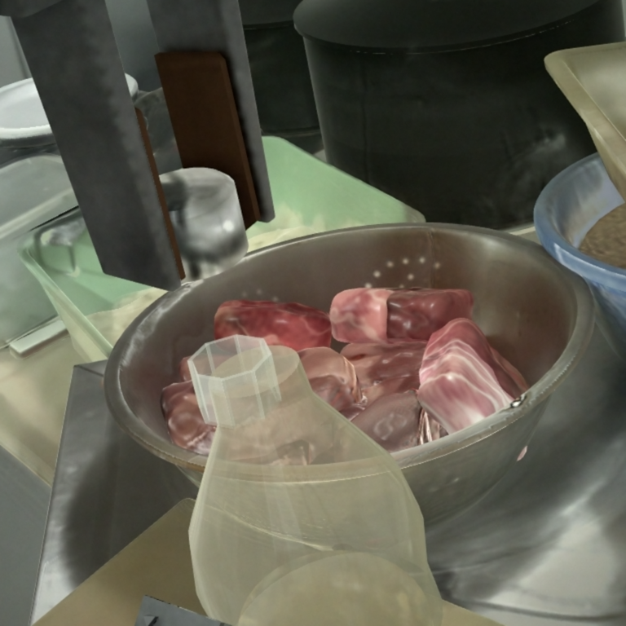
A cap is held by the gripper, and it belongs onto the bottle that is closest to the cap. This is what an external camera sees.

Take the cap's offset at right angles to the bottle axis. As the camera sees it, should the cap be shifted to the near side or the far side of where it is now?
the near side

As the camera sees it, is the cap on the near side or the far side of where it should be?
the far side

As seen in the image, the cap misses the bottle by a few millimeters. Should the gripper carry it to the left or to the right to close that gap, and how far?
To the right, 3 mm

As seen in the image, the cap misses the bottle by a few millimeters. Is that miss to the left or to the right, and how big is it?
To the left, 3 mm
